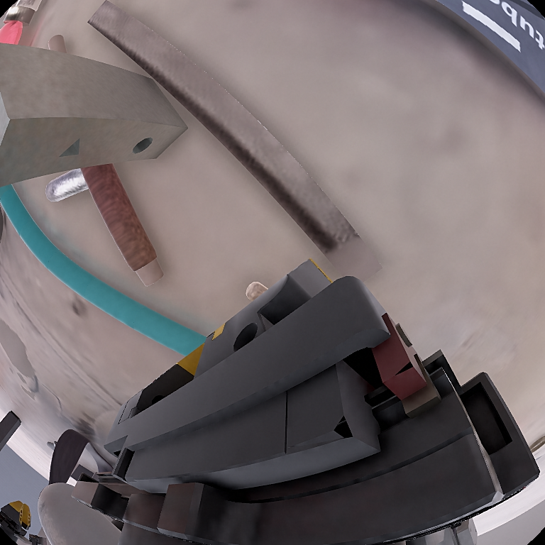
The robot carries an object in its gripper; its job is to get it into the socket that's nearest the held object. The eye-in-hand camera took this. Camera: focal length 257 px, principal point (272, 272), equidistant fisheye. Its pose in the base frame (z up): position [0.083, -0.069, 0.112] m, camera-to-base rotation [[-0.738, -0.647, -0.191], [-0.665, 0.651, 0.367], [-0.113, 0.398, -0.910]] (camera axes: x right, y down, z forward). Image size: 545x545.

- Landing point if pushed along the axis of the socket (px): (147, 144)
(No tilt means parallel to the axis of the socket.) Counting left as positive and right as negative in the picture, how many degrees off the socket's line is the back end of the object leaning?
-17.2°
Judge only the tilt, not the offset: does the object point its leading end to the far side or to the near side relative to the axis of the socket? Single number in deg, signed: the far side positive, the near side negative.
-16.3
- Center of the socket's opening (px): (142, 145)
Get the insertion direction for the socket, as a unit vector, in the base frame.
[0.97, -0.24, 0.00]
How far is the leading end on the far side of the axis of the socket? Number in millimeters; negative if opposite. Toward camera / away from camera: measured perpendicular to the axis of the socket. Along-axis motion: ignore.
+1.8
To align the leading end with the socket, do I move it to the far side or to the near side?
Near side
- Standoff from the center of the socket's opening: 73.0 mm
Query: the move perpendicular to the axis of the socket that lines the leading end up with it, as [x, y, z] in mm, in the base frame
[0.2, 0.8, 2.4]
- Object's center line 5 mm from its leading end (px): (259, 294)
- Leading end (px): (250, 288)
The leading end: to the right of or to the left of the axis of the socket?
Right
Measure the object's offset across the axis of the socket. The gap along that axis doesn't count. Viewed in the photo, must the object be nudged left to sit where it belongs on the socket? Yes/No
Yes
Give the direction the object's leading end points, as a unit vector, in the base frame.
[0.93, -0.07, 0.37]
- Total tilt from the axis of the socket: 23.5 deg
